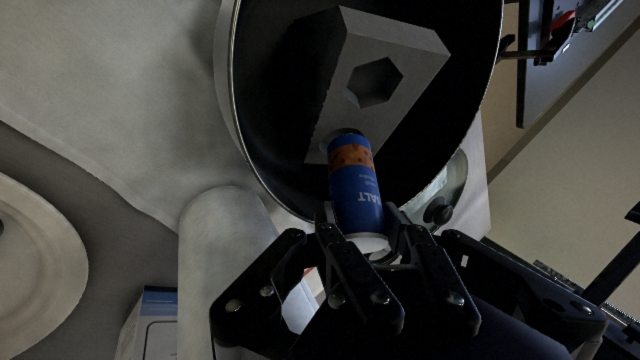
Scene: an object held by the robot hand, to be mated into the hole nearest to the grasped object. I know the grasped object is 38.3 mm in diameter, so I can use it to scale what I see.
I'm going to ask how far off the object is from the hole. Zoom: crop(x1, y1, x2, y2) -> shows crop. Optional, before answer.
crop(220, 60, 430, 270)
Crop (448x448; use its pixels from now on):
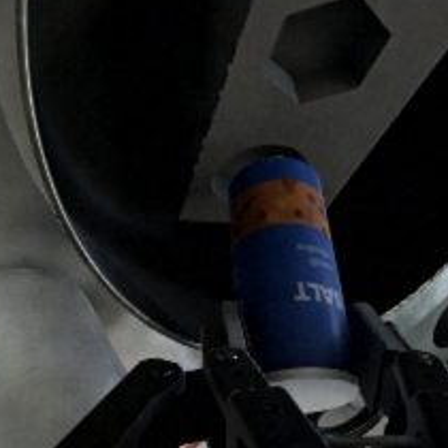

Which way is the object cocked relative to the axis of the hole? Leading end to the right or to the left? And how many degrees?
4° right

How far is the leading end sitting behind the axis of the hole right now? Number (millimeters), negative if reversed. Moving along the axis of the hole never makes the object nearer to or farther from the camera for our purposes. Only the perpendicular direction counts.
-8.8

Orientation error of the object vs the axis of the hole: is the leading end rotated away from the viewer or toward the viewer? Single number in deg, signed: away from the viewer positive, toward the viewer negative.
5

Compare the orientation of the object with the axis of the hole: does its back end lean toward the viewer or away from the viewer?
Toward

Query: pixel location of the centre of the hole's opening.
(260, 179)

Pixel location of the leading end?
(273, 188)

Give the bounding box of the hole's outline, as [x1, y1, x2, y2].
[212, 144, 309, 207]

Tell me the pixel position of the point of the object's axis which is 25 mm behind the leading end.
(279, 236)

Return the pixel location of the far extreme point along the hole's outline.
(266, 206)

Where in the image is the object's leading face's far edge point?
(278, 216)

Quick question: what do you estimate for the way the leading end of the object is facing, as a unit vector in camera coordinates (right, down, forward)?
[-0.02, -0.83, 0.55]

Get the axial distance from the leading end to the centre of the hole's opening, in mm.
13.4

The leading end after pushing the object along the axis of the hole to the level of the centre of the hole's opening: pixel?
(268, 164)

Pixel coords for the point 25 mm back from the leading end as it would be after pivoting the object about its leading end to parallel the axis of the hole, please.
(284, 238)
